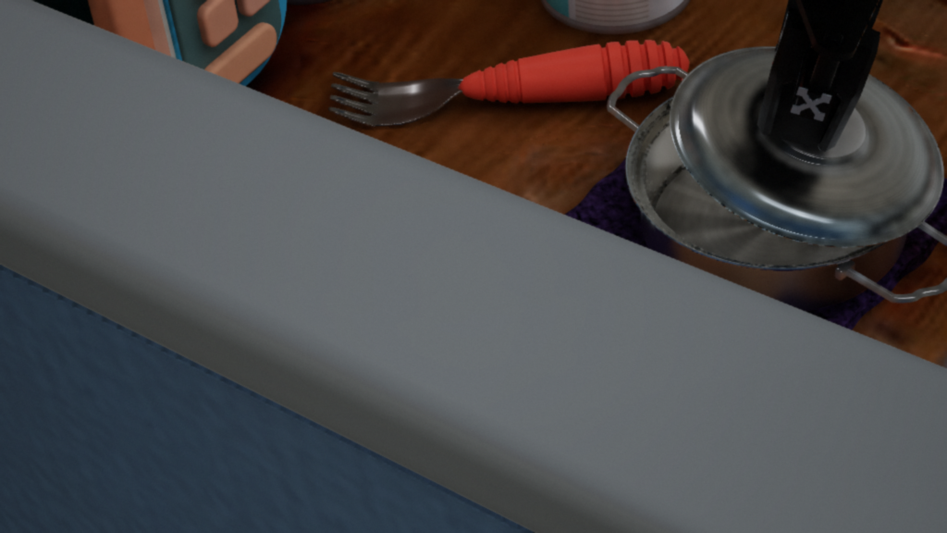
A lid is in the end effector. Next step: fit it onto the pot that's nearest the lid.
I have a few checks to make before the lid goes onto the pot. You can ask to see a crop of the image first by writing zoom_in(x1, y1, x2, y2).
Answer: zoom_in(467, 0, 947, 480)
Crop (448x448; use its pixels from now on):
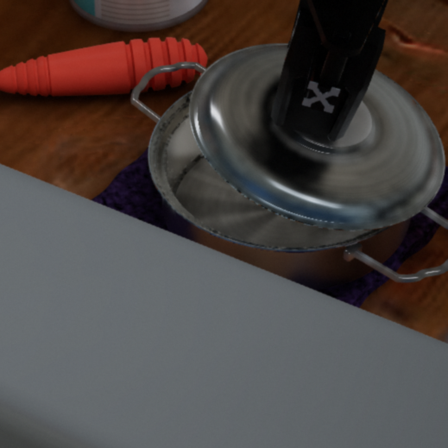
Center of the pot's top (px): (288, 156)
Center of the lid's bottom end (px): (316, 134)
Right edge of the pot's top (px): (433, 163)
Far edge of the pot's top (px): (294, 69)
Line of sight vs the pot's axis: 49°
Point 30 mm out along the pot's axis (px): (292, 93)
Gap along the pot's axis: 11.4 mm
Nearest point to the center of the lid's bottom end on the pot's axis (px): (290, 132)
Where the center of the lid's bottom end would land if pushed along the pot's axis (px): (315, 157)
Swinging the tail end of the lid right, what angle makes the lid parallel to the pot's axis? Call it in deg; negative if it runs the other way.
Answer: -14
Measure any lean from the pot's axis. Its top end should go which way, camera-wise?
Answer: Away from the camera.
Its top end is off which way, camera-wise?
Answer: Toward the camera.
